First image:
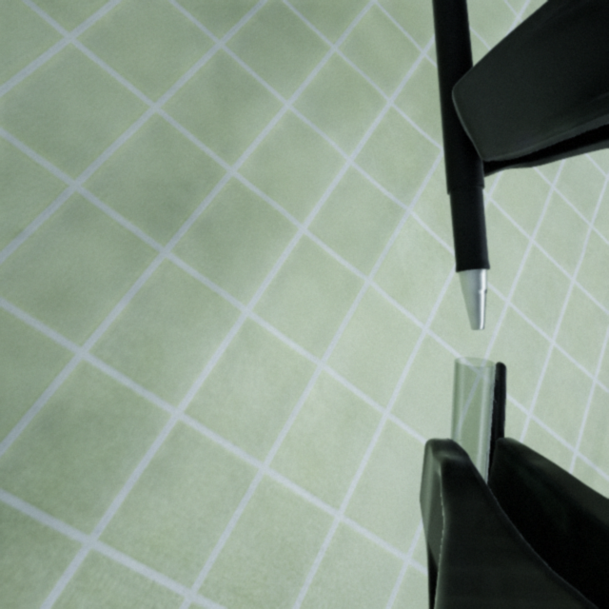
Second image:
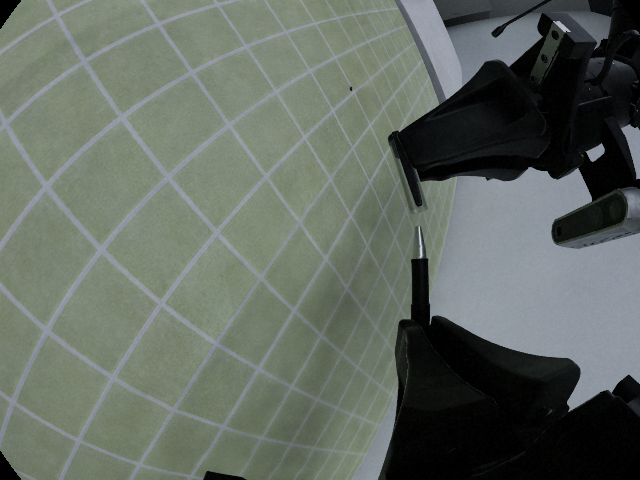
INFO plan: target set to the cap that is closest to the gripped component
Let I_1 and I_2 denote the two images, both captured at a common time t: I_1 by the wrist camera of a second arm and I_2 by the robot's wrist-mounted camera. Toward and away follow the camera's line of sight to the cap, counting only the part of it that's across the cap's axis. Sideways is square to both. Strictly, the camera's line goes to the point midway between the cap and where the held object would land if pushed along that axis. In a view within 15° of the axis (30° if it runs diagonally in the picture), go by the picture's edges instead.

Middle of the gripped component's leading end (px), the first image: (477, 329)
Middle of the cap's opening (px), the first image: (474, 361)
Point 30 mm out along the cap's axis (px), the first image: (482, 242)
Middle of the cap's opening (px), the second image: (419, 210)
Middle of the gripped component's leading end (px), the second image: (417, 226)
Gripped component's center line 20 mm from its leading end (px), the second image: (419, 268)
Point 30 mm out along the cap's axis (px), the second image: (434, 271)
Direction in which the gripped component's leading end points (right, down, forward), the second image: [-0.02, -0.99, 0.10]
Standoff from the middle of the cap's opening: 7.8 mm
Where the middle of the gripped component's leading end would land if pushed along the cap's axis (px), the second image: (413, 211)
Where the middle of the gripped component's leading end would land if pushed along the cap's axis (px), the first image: (476, 359)
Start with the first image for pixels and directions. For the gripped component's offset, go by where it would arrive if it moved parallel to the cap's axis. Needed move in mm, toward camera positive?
3.2 mm
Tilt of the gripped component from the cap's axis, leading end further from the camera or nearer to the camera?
Nearer
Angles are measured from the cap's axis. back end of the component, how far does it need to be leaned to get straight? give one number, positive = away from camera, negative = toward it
-8.1°
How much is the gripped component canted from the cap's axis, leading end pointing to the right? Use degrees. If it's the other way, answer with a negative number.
7.9
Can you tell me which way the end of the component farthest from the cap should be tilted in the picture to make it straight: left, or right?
Right
